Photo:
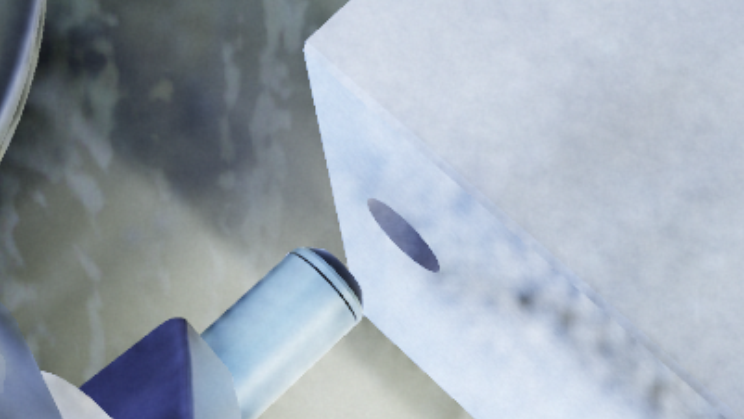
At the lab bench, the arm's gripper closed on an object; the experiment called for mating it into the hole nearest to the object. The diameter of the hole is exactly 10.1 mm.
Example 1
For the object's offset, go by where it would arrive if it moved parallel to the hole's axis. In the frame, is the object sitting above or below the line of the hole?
Above

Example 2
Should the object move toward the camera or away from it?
away

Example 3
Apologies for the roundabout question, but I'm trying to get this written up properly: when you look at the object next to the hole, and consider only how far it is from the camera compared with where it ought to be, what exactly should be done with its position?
Move it farther from the camera

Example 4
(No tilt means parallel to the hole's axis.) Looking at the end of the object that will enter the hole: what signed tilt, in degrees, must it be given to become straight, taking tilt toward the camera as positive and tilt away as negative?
3.4°

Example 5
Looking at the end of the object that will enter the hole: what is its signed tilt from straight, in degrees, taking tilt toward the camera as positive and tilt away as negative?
-3.4°
